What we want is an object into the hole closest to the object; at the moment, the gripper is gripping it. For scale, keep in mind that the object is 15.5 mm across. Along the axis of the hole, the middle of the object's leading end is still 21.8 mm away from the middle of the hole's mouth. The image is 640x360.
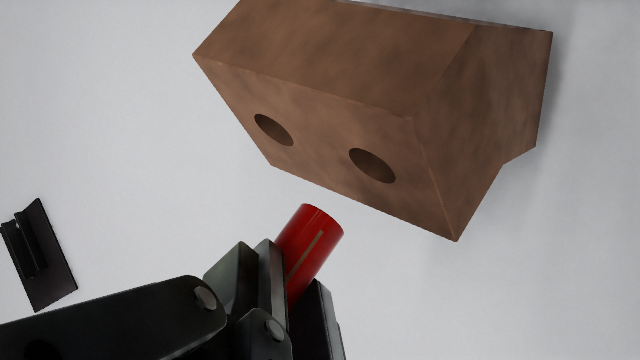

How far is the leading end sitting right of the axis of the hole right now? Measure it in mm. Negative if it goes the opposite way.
-3

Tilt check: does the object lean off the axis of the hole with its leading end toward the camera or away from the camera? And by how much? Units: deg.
Away, 1 deg

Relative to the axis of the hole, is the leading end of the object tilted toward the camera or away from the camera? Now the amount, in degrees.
Away, 1 deg

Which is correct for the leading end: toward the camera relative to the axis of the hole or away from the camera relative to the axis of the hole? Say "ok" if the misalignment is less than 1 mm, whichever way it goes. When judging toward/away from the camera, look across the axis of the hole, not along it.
Away
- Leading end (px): [322, 219]
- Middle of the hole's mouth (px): [371, 166]
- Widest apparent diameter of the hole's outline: 55 px
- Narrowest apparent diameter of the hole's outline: 21 px
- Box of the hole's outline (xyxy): [348, 148, 395, 183]
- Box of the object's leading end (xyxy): [300, 202, 344, 235]
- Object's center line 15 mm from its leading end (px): [293, 260]
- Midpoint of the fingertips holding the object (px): [272, 282]
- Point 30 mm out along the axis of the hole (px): [316, 246]
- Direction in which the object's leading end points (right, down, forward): [0.56, -0.76, 0.32]
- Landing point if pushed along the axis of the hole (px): [362, 162]
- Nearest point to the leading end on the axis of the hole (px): [332, 223]
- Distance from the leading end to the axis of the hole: 4 mm
